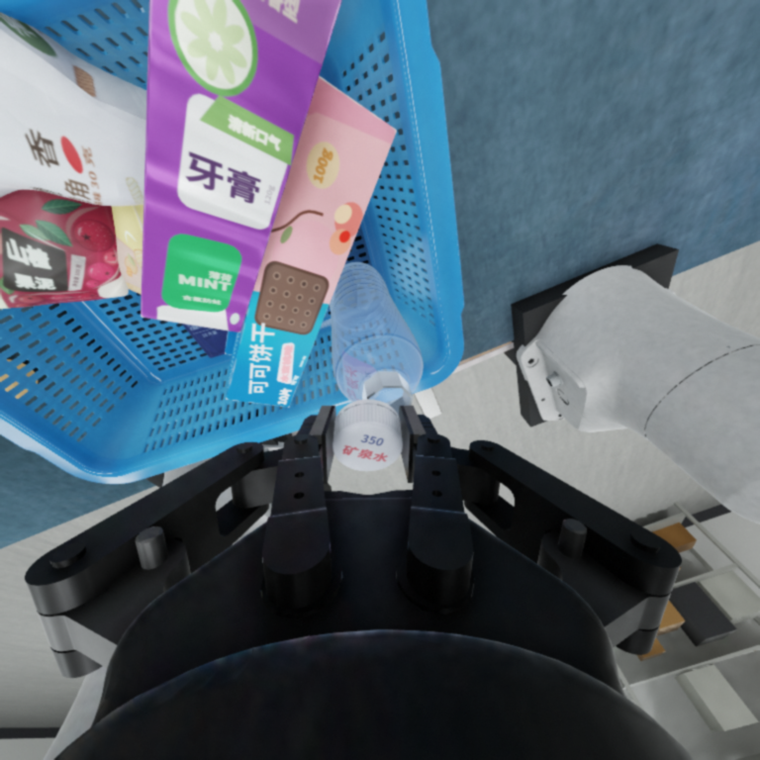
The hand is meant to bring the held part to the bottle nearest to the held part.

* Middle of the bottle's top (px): (389, 404)
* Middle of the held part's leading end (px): (367, 424)
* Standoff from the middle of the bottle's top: 13 mm
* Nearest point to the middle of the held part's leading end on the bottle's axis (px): (394, 421)
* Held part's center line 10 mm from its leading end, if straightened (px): (370, 439)
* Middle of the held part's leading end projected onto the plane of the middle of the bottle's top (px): (364, 407)
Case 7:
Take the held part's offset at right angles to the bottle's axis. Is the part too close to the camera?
Yes.
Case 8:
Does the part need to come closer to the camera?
No.
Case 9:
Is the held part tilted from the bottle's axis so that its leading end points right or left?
Right
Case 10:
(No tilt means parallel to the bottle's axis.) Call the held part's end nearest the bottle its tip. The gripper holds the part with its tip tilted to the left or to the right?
The tip is tilted to the right.
